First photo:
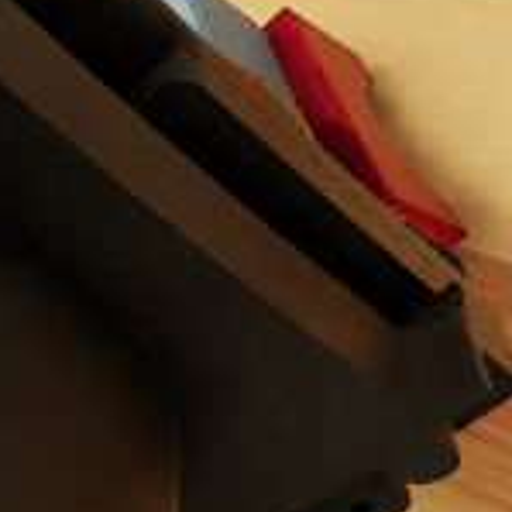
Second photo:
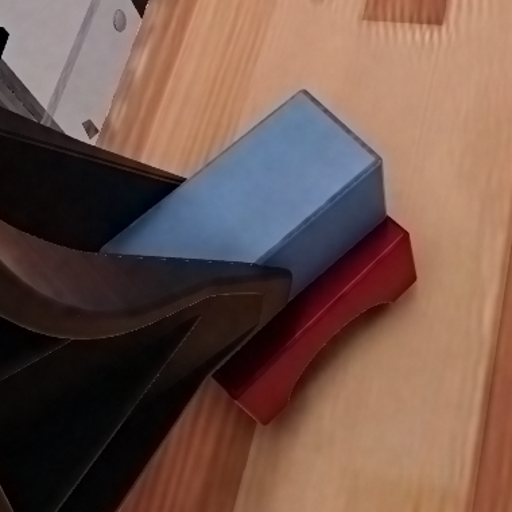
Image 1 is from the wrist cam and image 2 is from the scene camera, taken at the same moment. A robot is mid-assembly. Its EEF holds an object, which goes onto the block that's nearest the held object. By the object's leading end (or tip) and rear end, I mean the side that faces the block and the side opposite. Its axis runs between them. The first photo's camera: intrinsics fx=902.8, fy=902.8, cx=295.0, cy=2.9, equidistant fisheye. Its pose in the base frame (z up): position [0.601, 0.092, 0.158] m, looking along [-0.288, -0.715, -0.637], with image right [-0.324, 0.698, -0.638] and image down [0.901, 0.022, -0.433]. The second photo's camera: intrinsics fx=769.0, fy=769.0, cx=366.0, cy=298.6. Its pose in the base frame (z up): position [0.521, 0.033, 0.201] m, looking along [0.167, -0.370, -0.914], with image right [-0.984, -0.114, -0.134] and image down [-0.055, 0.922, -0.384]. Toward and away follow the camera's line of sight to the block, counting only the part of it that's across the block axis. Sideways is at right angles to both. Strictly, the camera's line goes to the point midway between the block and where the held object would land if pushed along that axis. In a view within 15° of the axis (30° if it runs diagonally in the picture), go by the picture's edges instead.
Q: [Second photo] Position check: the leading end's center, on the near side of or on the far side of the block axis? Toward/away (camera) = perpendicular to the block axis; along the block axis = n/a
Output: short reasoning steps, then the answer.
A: The second photo: leading end at (265, 256), block at (285, 276)
The first photo: leading end at (253, 155), block at (282, 136)
Let g be the gap along the axis, d the offset away from the second photo's camera, and s the offset to the right in the second photo
s ≈ -1.9 mm
In the second photo it looks 6.9 mm out along the axis: 0.47 g + 0.88 d + 0.01 s = 6.9
In the first photo it looks 3.5 mm out along the axis: 0.73 g + 0.46 d + 0.5 s = 3.5
Solving: g = 1.7 mm, d = 6.9 mm
Answer: far side

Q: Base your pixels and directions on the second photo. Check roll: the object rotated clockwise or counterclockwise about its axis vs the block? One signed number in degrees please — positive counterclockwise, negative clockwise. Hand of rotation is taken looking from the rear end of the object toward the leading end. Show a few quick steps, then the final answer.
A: Across its leading end, its midline runs from (172, 335) to (353, 183)
Matched to the block, that would run from (174, 337) to (350, 180)
So it's rolled about 2° clockwise
Answer: -2

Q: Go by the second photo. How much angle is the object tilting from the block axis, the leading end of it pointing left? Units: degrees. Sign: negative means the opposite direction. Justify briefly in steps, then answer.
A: Leading end at (265, 256)
20 mm back along its center line: (248, 220)
If it were straight, that would be at (243, 218)
The difference has a component of 3.9 px right
At about 4.4 px/mm, that's 3.9 / 4.4 = 0.9 mm
Its rear end leans asin(0.9 / 20) = 3° that way, so its leading end points left
Answer: 3

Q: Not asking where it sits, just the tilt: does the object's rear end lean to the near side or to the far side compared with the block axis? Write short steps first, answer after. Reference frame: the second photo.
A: If it were straight, the object would be seen about 30° from end-on
It's seen about 27° from end-on
Its rear end leans 30 - 27 = 3° to the near side, so its leading end points to the far side
Answer: near side

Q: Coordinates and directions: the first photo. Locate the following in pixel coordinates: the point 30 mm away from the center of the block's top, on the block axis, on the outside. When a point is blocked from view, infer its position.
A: (177, 81)

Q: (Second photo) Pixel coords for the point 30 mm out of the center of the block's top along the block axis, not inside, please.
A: (253, 219)

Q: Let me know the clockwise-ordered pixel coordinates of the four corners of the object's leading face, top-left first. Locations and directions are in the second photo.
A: (139, 297), (318, 150), (389, 216), (206, 374)

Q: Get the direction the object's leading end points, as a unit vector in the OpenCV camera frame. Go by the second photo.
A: [0.07, 0.36, 0.93]

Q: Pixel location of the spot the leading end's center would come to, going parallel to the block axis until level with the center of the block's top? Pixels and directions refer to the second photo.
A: (267, 259)

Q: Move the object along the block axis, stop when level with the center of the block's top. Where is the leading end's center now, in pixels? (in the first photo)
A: (258, 158)

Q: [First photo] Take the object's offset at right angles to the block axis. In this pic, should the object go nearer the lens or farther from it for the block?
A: Nearer

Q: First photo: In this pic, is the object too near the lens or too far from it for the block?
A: Too far
